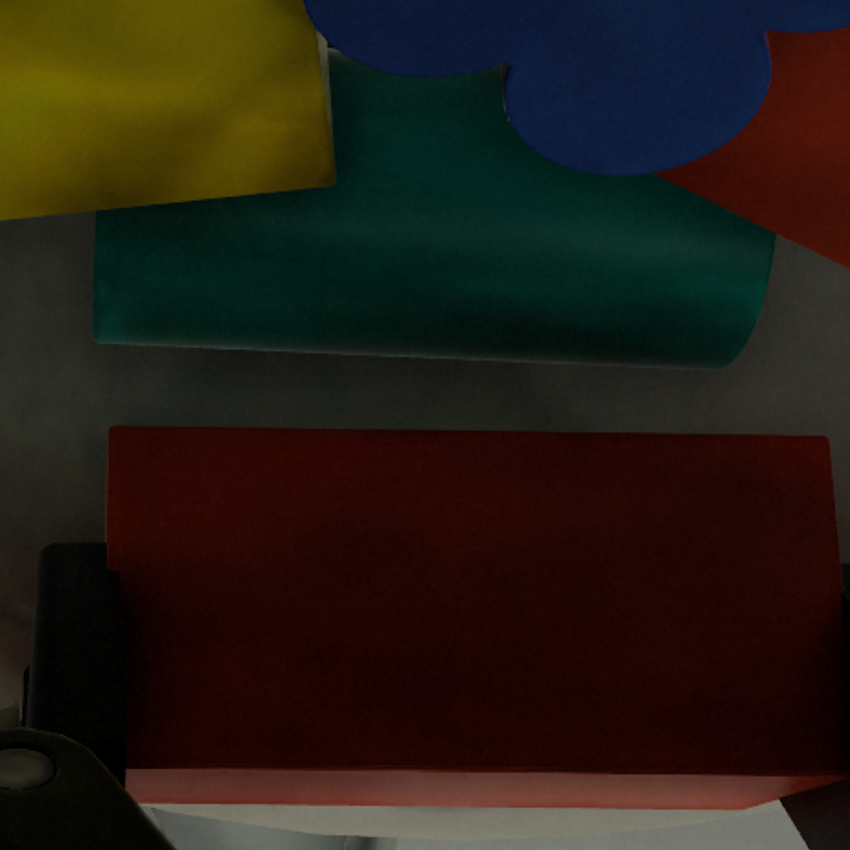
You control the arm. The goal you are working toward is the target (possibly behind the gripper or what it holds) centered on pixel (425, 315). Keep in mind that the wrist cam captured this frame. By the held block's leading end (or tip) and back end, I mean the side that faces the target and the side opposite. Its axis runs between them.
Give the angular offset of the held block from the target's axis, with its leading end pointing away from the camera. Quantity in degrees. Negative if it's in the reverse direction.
-24

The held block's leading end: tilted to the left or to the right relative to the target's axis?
Right

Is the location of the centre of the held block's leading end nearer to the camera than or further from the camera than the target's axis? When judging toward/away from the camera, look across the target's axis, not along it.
Further

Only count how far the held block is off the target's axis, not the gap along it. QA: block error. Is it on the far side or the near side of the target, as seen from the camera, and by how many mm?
Far side, 9.1 mm

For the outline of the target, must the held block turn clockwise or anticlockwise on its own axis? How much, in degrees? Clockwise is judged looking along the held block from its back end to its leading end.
0°

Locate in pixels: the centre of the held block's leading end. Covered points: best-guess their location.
(439, 474)

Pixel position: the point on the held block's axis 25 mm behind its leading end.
(449, 755)

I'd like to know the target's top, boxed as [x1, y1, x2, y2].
[91, 259, 759, 368]

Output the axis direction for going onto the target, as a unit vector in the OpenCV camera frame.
[0.03, -0.77, 0.64]

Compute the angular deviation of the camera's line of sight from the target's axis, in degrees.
46°

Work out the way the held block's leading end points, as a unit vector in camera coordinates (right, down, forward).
[0.01, -0.96, 0.26]

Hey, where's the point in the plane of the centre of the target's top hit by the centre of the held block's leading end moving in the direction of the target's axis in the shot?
(431, 382)
